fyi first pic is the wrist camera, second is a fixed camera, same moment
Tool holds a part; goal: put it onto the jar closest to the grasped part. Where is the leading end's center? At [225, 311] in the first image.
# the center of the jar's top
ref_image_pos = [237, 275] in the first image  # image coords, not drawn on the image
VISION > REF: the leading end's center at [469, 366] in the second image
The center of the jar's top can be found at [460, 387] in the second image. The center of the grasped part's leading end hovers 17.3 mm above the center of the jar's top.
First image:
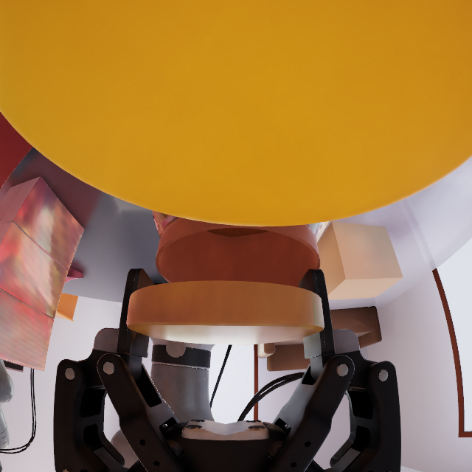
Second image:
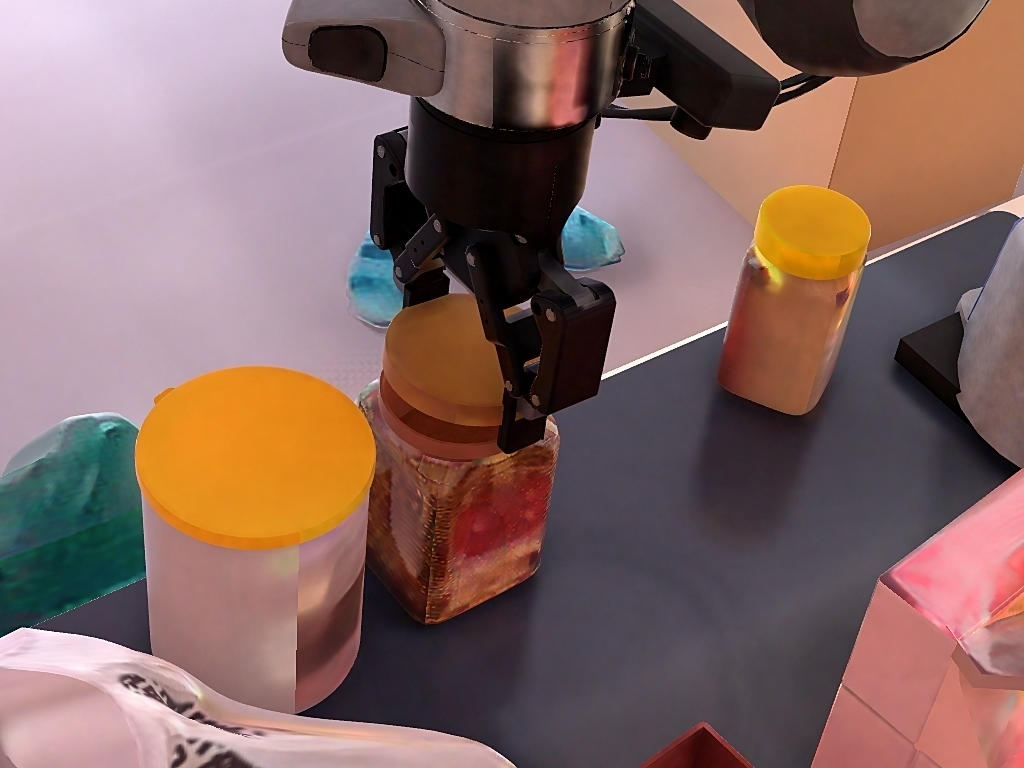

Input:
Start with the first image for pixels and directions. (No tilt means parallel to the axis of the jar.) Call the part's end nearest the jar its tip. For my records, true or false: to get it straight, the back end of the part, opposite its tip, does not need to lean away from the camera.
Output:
True
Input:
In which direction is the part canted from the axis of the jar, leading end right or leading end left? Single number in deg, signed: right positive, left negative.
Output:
-1
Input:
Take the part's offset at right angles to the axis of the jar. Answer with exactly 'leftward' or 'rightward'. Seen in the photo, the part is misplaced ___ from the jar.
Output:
leftward
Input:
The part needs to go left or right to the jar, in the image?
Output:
Right
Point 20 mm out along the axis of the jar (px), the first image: [237, 318]
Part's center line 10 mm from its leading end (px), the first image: [225, 334]
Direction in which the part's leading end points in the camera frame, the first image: [-0.01, -0.86, 0.51]
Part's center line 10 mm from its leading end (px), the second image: [472, 349]
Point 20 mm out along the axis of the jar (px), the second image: [463, 355]
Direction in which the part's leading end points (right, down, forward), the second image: [-0.14, 0.75, 0.65]
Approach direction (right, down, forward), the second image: [-0.09, 0.71, 0.70]
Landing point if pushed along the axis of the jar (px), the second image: [466, 393]
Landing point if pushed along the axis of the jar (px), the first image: [226, 274]
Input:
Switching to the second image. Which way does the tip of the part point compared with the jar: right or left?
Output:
Left
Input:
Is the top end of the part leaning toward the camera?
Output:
No
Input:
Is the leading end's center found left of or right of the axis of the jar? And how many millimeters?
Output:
3 mm right
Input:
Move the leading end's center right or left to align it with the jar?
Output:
Left
